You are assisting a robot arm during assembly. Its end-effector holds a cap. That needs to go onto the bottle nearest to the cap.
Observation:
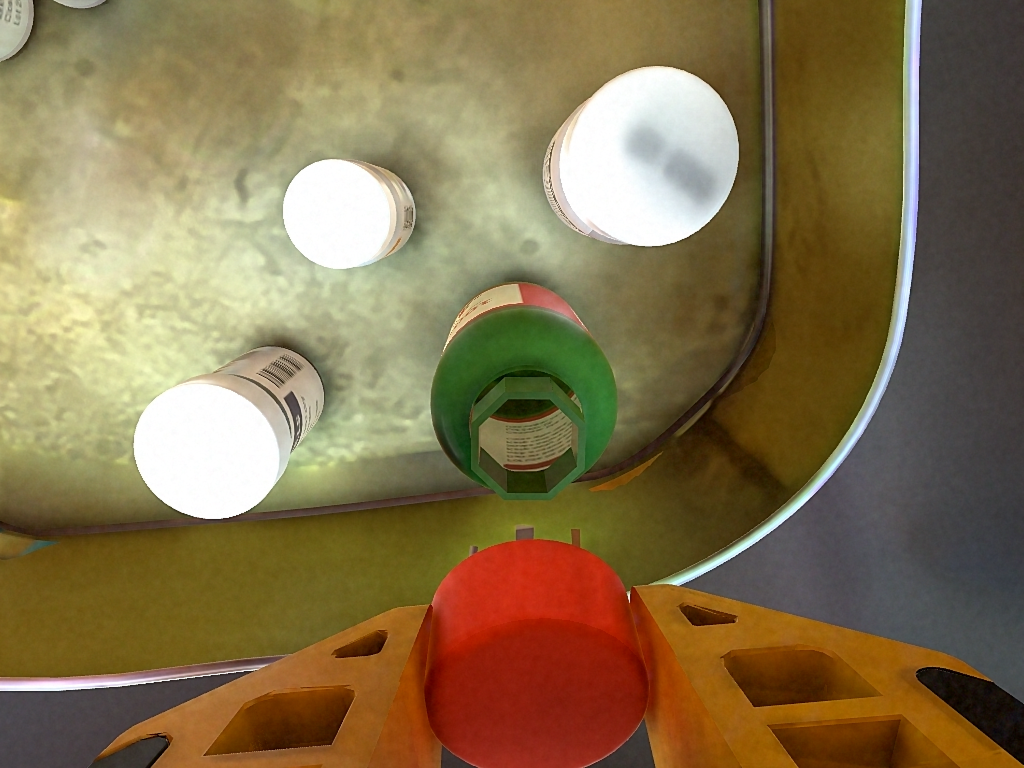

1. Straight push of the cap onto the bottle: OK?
Not yet. Tilt the cap's rear end 11.9 degrees nearer to the camera, pivoting on its leading end. Move the cap 2.2 mm to the right and 12.3 mm nearer to the camera. Then guide it straight on.
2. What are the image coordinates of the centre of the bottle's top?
x=527, y=447
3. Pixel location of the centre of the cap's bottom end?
x=529, y=616
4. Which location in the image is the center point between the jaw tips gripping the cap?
x=534, y=627
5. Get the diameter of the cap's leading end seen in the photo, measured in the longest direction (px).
198
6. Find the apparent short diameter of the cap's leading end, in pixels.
148
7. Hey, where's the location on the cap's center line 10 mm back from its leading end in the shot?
x=534, y=675
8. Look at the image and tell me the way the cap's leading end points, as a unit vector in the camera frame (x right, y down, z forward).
[-0.04, -0.44, 0.90]
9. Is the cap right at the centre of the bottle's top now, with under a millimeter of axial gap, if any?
No
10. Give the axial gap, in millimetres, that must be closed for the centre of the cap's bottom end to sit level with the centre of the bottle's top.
33.8 mm
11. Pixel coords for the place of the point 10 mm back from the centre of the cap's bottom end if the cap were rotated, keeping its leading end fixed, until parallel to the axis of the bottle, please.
x=533, y=662
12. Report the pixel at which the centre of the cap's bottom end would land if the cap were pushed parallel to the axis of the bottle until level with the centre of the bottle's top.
x=521, y=511
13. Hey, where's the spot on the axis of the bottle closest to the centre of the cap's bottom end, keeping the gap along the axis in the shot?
x=538, y=533
